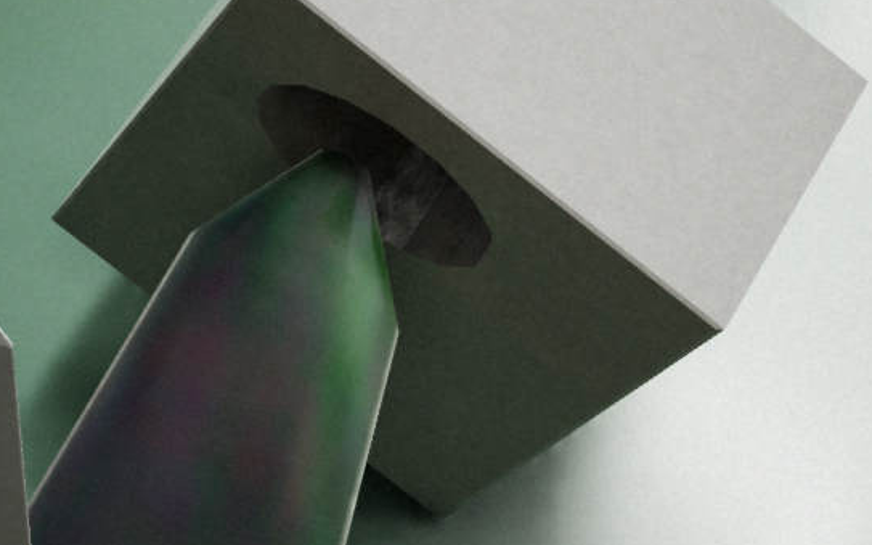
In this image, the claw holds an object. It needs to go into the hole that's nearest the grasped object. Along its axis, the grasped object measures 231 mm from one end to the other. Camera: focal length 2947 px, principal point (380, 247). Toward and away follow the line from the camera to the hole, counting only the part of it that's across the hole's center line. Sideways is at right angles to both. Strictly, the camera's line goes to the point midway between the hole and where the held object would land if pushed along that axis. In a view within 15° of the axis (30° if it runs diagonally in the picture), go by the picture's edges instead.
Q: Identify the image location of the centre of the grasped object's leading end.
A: (344, 164)

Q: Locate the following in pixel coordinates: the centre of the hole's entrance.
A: (374, 177)

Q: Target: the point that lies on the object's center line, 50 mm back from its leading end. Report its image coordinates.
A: (215, 473)

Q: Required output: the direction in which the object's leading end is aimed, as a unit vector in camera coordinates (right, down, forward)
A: [0.33, -0.81, 0.48]

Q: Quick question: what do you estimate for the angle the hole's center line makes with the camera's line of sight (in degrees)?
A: 58°

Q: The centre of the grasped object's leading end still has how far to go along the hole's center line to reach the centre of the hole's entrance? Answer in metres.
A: 0.0017 m

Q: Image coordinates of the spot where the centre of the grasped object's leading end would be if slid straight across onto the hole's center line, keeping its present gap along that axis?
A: (368, 185)

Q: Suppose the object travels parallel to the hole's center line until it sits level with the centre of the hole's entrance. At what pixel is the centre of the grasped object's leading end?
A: (350, 155)

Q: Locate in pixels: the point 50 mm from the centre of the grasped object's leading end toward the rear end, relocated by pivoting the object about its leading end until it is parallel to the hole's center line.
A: (155, 432)

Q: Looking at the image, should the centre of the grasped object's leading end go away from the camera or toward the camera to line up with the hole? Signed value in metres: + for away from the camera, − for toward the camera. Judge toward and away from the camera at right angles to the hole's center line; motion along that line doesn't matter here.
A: 0.0009

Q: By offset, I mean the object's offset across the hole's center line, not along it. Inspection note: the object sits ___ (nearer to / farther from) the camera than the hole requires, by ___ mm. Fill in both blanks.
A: Nearer to, 0.9 mm

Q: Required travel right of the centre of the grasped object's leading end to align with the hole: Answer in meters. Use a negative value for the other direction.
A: 0.0045

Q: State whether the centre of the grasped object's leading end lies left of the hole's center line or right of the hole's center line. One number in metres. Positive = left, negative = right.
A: 0.0045

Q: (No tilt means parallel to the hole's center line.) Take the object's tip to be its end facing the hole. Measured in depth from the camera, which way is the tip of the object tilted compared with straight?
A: Toward the camera

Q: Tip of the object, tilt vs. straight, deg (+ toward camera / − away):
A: 2°

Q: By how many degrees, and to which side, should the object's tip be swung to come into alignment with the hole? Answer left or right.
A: 11 degrees, right

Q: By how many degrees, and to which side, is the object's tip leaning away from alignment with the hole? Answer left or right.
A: 11 degrees, left
